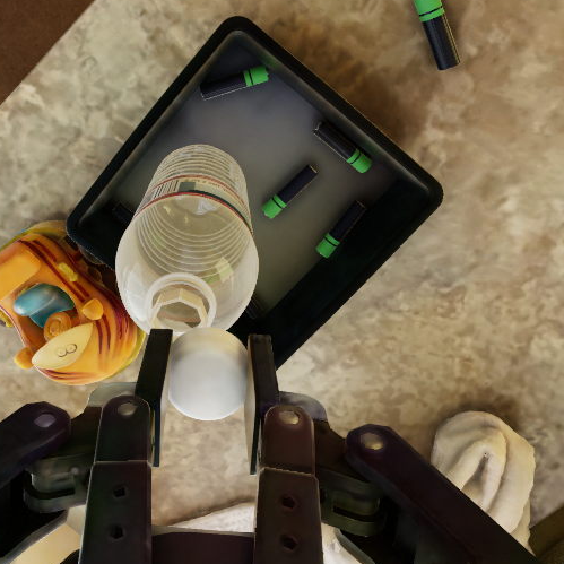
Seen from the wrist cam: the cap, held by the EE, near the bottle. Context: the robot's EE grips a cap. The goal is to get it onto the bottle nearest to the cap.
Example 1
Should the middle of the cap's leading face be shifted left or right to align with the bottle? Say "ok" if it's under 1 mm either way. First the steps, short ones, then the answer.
Leading end at [207, 365], bottle at [177, 323]
Gap along the axis ≈ 30.9 mm
Pushed straight on, it lands at [210, 317]
Its miss has a component of 31.5 px right
Scale that way ≈ 2.71 px/mm
Offset = 31.5 / 2.71 = 11.6 mm
Answer: left

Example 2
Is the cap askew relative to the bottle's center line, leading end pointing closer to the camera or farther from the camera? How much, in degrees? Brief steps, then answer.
Leading end at [207, 365]
10 mm back along its center line: [207, 383]
If it were straight, that would be at [206, 384]
The difference has a component of 0.9 px closer to the camera
At about 2.9 px/mm, that's 0.9 / 2.9 = 0.3 mm
Its rear end leans asin(0.3 / 10) = 2° that way, so its leading end points farther from the camera
Answer: 2° farther

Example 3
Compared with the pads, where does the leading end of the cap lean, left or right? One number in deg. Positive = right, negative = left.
0

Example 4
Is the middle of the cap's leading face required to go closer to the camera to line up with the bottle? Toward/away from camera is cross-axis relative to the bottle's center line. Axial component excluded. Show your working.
Leading end at [207, 365], bottle at [177, 323]
Gap along the axis ≈ 30.9 mm
Pushed straight on, it lands at [210, 317]
Its miss has a component of 9.6 px closer to the camera
Scale that way ≈ 2.44 px/mm
Offset = 9.6 / 2.44 = 3.9 mm
Answer: no

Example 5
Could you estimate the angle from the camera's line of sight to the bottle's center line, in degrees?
29

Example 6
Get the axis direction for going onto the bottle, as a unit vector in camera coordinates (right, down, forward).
[0.04, -0.28, 0.96]

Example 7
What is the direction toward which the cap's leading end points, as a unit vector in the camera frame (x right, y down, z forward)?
[0.03, -0.25, 0.97]
